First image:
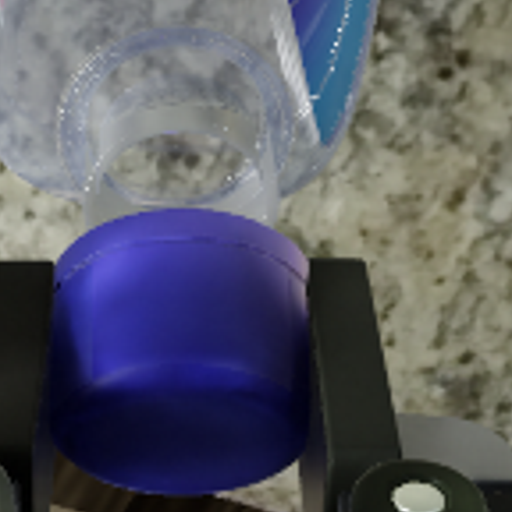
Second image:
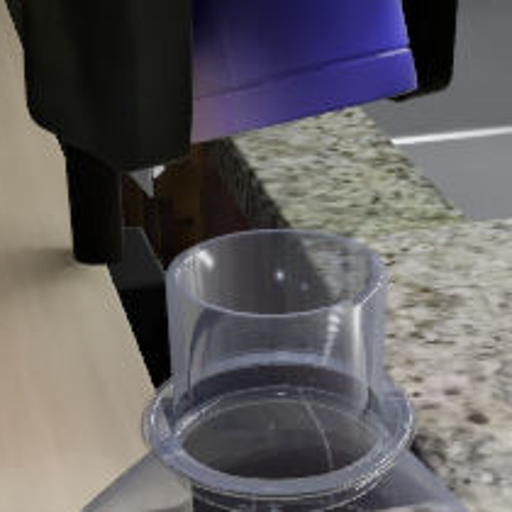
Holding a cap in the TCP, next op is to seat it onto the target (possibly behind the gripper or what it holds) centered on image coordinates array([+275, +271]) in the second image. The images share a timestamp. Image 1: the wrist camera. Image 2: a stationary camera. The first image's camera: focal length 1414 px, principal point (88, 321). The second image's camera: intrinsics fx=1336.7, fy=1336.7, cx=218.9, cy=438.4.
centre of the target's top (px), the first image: (180, 206)
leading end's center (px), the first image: (181, 285)
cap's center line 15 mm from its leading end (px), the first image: (181, 394)
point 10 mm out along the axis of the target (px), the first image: (182, 249)
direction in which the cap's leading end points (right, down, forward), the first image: [0.03, -0.84, 0.54]
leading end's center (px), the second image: (275, 121)
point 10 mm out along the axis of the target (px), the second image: (274, 188)
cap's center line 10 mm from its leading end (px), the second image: (255, 26)
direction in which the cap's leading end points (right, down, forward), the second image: [0.22, 0.95, 0.24]
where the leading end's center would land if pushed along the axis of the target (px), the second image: (277, 270)
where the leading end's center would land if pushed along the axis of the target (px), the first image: (177, 207)

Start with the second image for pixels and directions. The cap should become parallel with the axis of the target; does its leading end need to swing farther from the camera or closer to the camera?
farther

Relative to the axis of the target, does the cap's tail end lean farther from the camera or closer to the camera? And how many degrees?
17° farther

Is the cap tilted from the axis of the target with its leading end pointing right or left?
right

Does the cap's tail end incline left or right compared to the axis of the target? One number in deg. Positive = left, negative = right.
12
